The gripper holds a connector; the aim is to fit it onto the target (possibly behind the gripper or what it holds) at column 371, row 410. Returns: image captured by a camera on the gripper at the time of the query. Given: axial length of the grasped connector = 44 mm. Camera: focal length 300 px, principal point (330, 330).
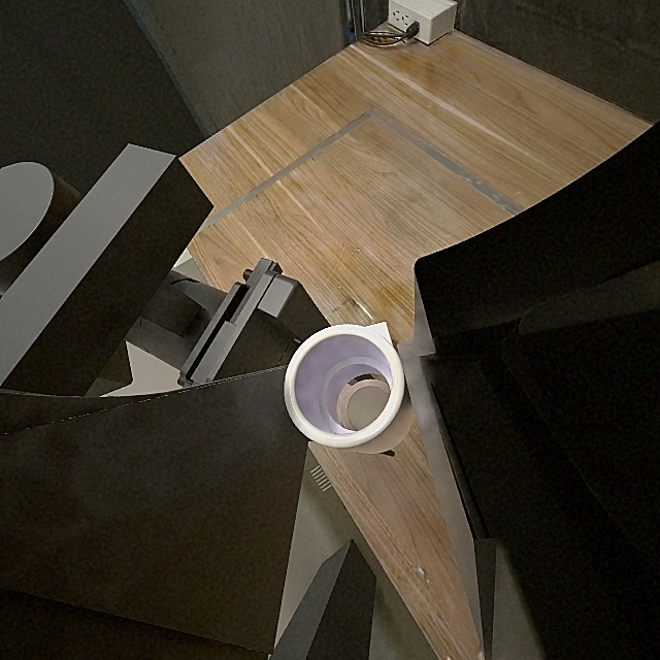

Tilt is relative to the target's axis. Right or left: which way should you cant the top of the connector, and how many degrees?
Right, 6.9 degrees
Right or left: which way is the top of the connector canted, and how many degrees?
Left, 6.9 degrees
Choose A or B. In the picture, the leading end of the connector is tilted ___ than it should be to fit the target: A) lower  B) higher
A
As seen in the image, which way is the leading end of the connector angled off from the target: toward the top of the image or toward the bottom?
bottom
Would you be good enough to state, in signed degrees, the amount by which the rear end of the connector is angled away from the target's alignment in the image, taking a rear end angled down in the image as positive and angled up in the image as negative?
-3.6°
